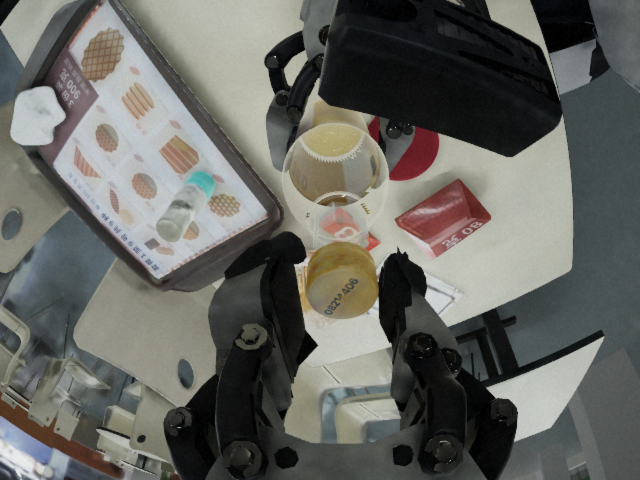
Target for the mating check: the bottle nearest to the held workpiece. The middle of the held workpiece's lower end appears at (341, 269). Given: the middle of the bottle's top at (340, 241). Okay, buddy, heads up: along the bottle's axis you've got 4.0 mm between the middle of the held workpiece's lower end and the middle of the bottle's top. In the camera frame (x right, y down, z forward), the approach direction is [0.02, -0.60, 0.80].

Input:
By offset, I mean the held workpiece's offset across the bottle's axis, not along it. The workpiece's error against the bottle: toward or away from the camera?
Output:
Away
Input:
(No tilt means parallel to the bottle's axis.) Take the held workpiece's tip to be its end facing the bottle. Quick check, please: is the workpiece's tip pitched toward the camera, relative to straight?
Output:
No
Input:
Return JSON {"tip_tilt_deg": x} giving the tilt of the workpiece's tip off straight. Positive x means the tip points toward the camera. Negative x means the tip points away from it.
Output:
{"tip_tilt_deg": -3}
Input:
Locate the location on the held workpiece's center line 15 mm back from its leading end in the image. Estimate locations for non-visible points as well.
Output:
(342, 293)
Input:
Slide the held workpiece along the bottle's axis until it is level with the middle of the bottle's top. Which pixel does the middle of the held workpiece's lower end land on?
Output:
(341, 262)
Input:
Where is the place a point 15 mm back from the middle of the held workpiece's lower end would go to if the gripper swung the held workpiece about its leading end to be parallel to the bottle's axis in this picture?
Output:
(342, 294)
